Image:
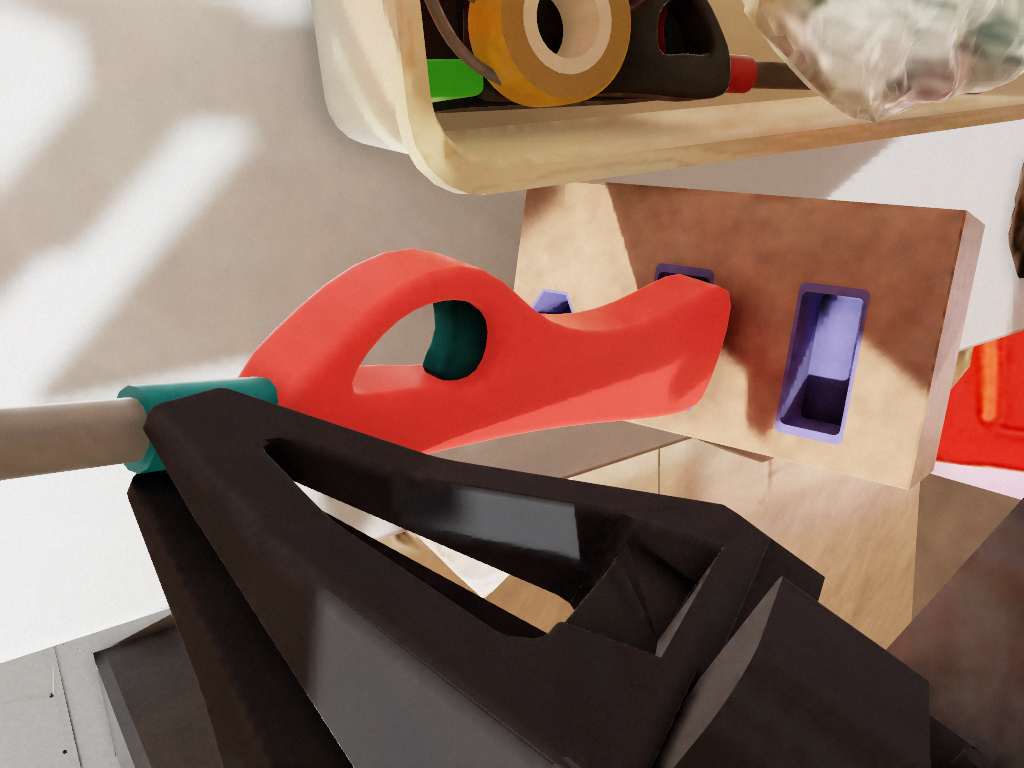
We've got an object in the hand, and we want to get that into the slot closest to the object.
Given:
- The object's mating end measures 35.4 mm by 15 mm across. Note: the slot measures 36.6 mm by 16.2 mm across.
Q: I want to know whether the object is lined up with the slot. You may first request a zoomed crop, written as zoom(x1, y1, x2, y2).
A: zoom(250, 20, 850, 620)
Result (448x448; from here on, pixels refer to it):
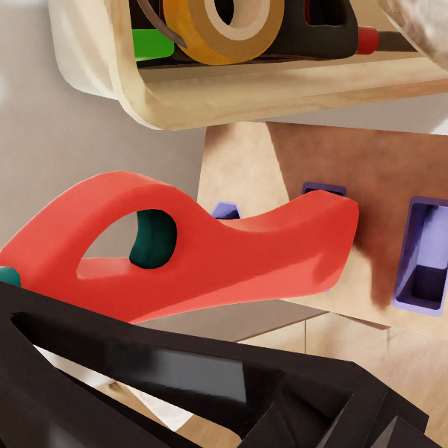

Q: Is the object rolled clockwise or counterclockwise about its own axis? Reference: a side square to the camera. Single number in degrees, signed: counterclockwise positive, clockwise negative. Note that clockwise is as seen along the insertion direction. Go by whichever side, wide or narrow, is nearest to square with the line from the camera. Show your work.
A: Across its leading end, its midline runs from (328, 266) to (343, 213)
Square to the camera, that would run from (337, 267) to (333, 212)
So it's rolled about 22° clockwise
Final answer: -22

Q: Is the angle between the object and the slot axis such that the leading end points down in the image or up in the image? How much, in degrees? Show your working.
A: Leading end at (335, 240)
50 mm back along its center line: (262, 245)
If it were straight, that would be at (273, 242)
The difference has a component of 2.5 px down in the image
At about 3.18 px/mm, that's 2.5 / 3.18 = 0.8 mm
Its tail end leans asin(0.8 / 50) = 1° that way, so its leading end points up in the image
Final answer: 1° up

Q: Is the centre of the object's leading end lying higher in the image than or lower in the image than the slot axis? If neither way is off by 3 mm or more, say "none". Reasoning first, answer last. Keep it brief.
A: Leading end at (335, 240), slot at (316, 236)
Gap along the axis ≈ 6.4 mm
Pushed straight in, it lands at (342, 239)
Its miss has a component of 4.1 px down in the image
Scale that way ≈ 2.58 px/mm
Offset = 4.1 / 2.58 = 1.6 mm
Final answer: none

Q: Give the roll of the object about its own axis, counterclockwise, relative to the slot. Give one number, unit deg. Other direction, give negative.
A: -8

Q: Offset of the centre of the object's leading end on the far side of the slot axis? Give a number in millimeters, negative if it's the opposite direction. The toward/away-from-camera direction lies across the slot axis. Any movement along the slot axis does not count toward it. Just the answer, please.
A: -10.4

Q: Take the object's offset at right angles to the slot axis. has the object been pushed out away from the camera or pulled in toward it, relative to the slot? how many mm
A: pulled in toward the camera, 10.4 mm

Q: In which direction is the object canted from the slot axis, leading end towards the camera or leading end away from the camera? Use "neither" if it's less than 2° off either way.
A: towards
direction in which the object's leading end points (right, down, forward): [0.63, -0.07, 0.77]
